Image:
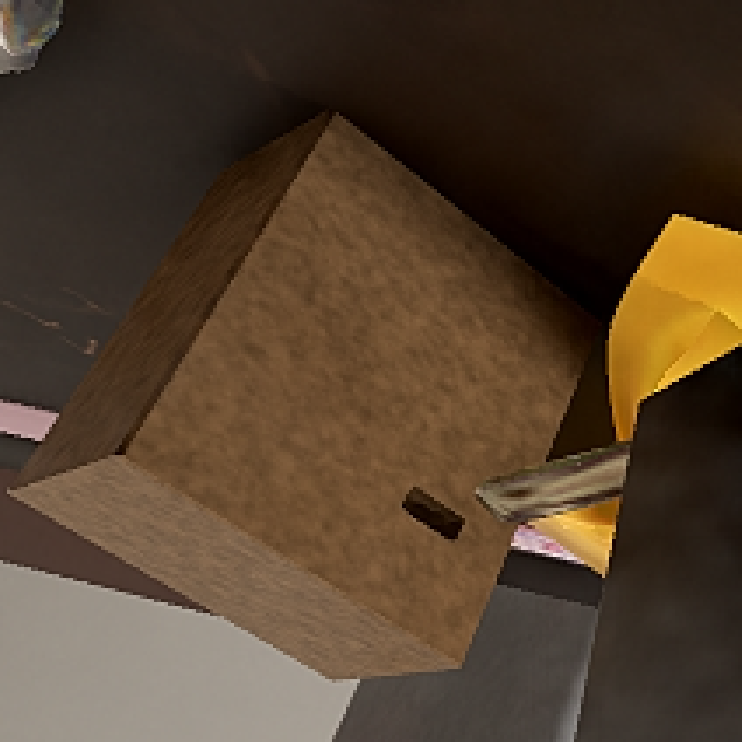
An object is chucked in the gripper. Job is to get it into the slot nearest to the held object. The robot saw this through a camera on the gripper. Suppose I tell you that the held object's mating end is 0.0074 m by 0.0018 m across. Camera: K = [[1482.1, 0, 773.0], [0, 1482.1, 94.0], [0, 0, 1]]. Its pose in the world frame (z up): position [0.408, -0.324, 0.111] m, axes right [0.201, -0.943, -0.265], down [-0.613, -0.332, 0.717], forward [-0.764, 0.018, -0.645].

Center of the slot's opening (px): (433, 514)
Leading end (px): (486, 505)
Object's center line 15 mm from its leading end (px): (563, 486)
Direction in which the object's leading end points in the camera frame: [-0.72, 0.31, 0.61]
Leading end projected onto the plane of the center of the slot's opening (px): (445, 514)
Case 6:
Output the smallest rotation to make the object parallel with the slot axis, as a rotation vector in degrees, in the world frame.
[-1, -1, 1]
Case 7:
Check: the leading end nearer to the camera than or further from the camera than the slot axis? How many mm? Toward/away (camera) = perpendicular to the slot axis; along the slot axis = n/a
1.7 mm further
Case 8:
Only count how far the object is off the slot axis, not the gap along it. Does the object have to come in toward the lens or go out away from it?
in
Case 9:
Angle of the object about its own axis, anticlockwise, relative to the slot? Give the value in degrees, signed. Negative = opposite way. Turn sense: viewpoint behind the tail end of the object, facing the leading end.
-12
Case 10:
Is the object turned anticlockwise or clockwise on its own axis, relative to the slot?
Clockwise
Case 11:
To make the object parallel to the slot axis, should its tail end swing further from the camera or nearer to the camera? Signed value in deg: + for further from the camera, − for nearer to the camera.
-1
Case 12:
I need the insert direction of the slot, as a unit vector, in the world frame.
[-0.81, 0.58, 0.00]
